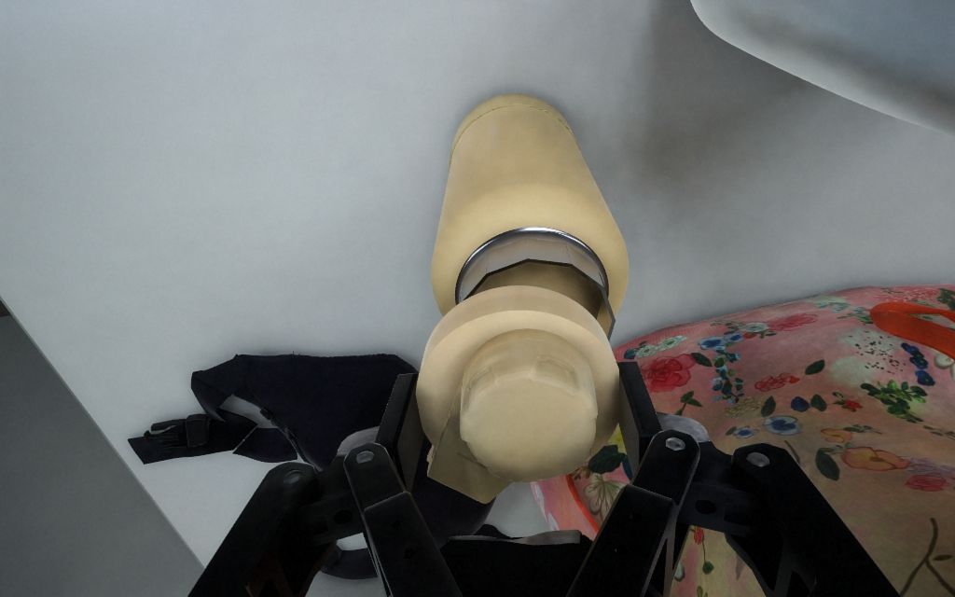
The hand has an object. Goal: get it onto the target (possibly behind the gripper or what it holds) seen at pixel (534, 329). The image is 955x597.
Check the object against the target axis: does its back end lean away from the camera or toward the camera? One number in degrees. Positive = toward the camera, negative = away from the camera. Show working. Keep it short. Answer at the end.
Leading end at [516, 371]
30 mm back along its center line: [519, 423]
If it were straight, that would be at [520, 431]
The difference has a component of 7.5 px toward the camera
At about 2.3 px/mm, that's 7.5 / 2.3 = 3.3 mm
Its back end leans asin(3.3 / 30) = 6° that way, so its leading end points away from the camera
=> 6

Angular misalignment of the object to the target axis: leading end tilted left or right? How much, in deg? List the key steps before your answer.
Leading end at [516, 371]
30 mm back along its center line: [519, 423]
If it were straight, that would be at [520, 431]
The difference has a component of 0.2 px left
At about 3.16 px/mm, that's 0.2 / 3.16 = 0.1 mm
Its back end leans asin(0.1 / 30) = 0° that way
=> 0°

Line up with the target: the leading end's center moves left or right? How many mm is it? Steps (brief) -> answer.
Leading end at [516, 371], target at [534, 329]
Gap along the axis ≈ 22.1 mm
Pushed straight on, it lands at [514, 336]
Its miss has a component of 20.9 px left
Scale that way ≈ 2.51 px/mm
Offset = 20.9 / 2.51 = 8.3 mm
=> right, 8.3 mm

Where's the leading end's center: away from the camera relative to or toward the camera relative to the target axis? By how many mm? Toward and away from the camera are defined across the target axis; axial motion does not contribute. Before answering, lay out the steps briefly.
Leading end at [516, 371], target at [534, 329]
Gap along the axis ≈ 22.1 mm
Pushed straight on, it lands at [514, 336]
Its miss has a component of 5.9 px away from the camera
Scale that way ≈ 2.05 px/mm
Offset = 5.9 / 2.05 = 2.9 mm
=> away, 2.9 mm

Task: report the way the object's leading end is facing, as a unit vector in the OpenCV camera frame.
[0.04, -0.42, 0.91]

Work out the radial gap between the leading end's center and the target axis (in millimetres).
8.8 mm
